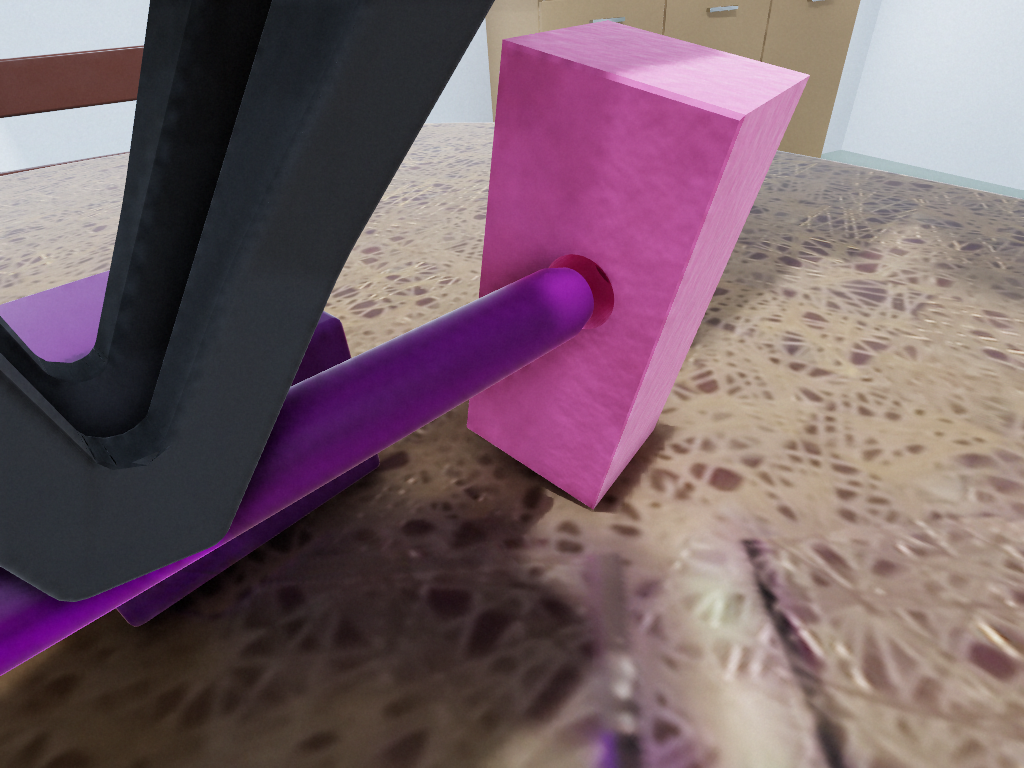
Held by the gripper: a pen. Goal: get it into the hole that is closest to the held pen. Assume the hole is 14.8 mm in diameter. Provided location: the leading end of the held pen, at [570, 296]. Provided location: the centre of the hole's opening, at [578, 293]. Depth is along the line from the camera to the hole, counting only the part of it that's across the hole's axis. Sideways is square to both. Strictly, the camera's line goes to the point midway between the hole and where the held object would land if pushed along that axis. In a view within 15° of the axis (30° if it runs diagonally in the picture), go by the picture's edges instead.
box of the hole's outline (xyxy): [544, 254, 614, 329]
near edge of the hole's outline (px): [604, 272]
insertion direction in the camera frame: [0.59, -0.50, 0.63]
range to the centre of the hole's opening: 10.3 cm
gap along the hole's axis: 2.2 mm
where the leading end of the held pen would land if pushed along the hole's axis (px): [576, 291]
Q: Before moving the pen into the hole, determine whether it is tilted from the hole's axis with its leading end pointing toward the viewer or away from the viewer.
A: toward
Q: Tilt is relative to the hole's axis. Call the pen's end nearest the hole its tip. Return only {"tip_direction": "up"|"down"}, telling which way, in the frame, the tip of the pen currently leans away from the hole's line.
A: {"tip_direction": "down"}
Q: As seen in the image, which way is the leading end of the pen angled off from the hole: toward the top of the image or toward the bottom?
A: bottom
